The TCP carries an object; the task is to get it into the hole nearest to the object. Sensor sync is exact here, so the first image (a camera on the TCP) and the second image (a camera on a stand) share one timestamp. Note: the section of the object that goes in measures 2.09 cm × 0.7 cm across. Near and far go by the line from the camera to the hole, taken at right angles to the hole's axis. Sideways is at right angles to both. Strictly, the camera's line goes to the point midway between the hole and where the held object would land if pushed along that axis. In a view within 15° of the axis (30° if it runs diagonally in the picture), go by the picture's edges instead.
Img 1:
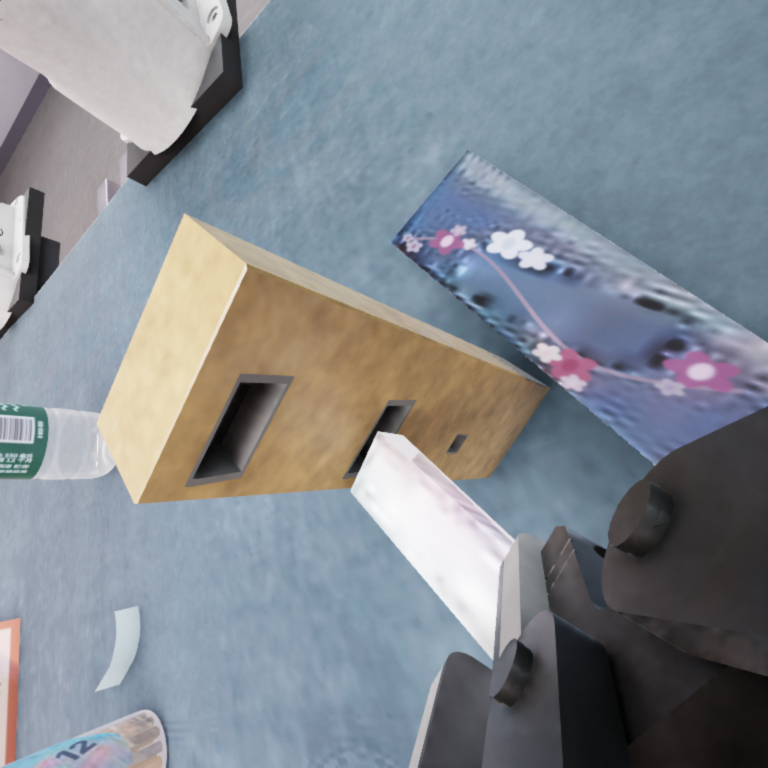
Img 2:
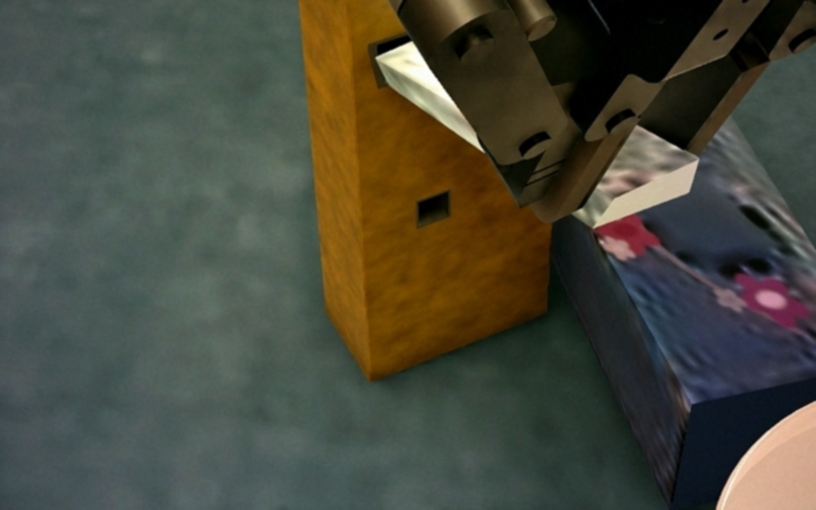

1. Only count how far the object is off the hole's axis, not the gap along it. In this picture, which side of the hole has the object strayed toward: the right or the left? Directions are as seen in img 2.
It has strayed toward the left.
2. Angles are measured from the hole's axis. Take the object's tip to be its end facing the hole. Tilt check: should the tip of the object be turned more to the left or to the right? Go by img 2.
right
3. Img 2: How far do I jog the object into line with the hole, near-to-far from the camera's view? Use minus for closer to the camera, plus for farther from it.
+5 mm
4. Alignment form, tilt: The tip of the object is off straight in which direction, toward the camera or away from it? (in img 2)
The tip is off straight by 10° away from the camera.
